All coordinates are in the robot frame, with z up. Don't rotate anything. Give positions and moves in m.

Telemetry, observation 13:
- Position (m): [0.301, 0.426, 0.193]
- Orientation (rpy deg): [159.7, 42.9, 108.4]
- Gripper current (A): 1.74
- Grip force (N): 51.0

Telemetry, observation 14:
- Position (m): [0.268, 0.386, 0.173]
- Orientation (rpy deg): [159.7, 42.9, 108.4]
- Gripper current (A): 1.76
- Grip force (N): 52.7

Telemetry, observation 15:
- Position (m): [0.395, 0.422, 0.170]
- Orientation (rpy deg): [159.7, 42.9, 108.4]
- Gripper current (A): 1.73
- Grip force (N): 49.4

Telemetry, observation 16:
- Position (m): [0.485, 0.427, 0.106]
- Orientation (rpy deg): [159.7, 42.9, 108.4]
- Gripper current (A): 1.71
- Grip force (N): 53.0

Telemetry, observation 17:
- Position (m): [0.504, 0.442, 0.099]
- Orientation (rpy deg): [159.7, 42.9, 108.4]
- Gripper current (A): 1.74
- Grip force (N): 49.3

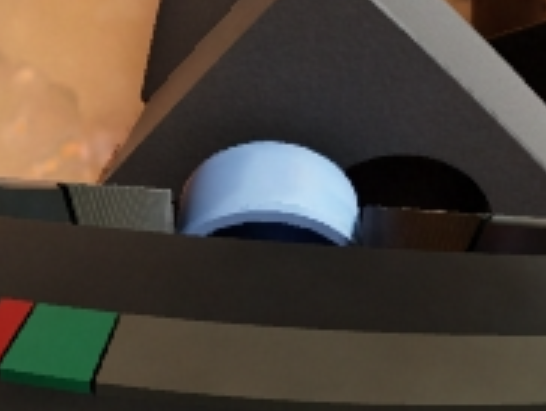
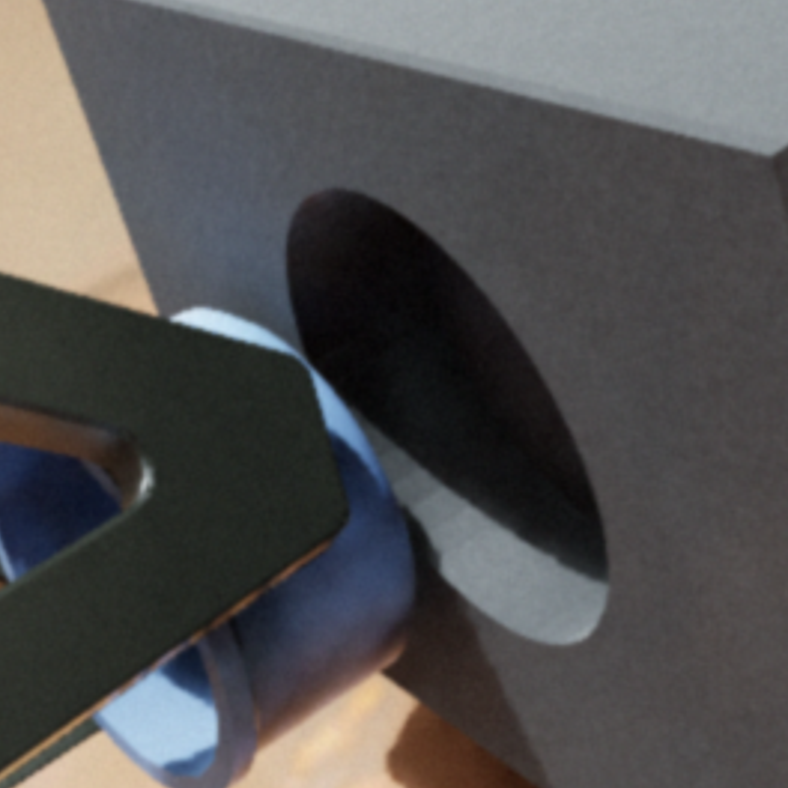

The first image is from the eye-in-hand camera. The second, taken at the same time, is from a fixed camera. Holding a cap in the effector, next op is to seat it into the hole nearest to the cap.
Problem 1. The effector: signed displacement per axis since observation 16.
[0.019, 0.015, -0.007]
